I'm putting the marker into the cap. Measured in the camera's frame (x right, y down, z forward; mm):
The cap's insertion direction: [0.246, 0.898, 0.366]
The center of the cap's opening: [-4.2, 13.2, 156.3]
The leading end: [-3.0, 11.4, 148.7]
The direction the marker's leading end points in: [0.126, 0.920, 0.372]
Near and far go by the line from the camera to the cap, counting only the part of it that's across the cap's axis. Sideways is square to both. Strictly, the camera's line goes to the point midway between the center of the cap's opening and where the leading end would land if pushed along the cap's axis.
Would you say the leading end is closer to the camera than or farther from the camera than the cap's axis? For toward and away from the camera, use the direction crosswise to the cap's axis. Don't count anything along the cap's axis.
closer

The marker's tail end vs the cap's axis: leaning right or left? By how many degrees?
right, 7°

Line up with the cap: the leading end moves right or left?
left
